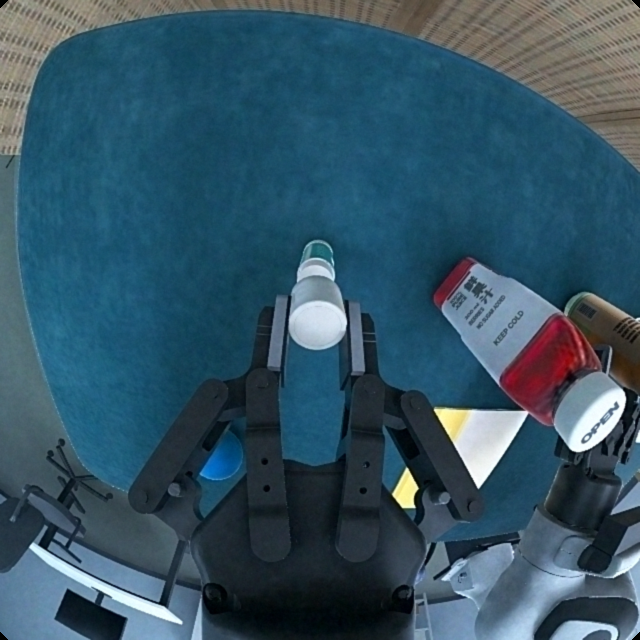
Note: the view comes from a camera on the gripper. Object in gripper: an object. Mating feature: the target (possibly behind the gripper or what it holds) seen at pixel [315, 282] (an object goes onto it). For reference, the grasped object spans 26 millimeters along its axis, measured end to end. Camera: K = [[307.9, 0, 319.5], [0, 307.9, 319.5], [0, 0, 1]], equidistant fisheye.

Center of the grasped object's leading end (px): [315, 298]
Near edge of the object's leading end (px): [318, 274]
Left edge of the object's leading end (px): [290, 296]
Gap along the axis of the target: 34 mm
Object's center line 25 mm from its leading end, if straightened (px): [314, 318]
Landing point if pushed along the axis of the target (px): [317, 278]

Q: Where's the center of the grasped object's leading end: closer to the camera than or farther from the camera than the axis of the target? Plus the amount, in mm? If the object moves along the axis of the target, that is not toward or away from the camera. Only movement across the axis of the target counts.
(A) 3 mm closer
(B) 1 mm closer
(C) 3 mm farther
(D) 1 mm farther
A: A

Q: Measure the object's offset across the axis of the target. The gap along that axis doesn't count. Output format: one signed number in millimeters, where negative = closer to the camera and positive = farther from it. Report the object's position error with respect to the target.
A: -3

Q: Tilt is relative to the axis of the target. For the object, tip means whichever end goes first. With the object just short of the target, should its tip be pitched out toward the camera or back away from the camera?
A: Back away from the camera

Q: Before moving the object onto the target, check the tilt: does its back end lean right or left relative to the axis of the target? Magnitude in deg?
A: Right, 4.3 degrees

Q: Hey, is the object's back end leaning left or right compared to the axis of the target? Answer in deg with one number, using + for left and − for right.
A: -4.3
